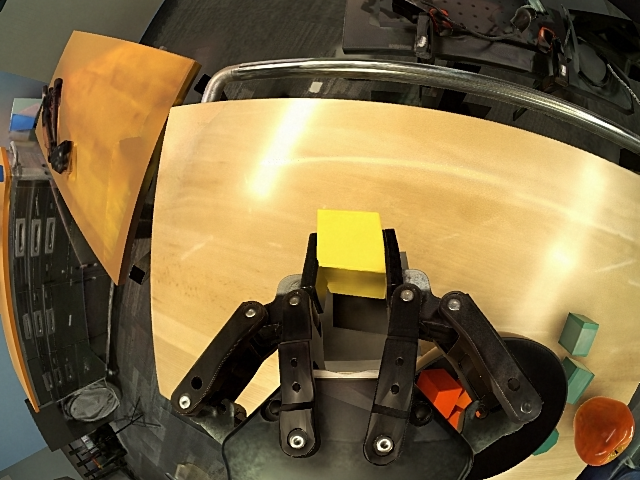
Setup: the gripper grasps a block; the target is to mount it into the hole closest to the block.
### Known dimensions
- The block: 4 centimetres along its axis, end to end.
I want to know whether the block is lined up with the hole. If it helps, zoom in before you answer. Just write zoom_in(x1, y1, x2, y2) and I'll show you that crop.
zoom_in(230, 230, 440, 440)
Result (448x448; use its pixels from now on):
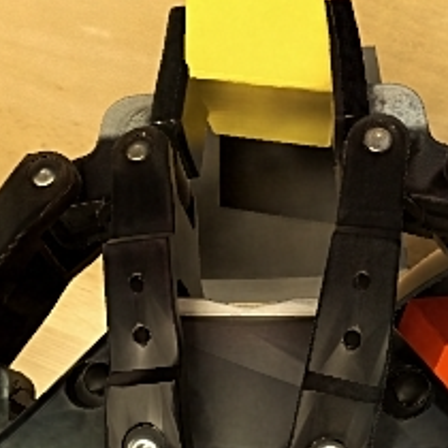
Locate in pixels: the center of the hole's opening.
(279, 156)
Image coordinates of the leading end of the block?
(268, 86)
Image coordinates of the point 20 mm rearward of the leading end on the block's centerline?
(262, 55)
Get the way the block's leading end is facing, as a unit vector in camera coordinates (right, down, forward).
[0.19, 0.49, 0.85]
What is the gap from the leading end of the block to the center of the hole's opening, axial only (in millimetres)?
5.7
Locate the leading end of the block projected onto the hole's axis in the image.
(279, 147)
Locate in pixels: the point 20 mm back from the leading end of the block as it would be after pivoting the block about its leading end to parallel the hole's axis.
(269, 45)
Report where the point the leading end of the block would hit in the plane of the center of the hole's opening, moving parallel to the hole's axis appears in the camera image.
(268, 96)
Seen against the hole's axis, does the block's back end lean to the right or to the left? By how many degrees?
4.7° left
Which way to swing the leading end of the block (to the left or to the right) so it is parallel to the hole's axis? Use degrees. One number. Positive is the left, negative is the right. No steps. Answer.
4.7
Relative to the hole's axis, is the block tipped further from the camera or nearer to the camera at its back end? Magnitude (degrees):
8.2° nearer
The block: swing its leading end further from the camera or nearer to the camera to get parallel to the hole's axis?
nearer
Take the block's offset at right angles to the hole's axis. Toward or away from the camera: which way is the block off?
Away from the camera
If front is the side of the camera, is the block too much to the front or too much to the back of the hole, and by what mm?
Too much to the back, 19.0 mm.
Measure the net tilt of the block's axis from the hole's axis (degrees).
9.5
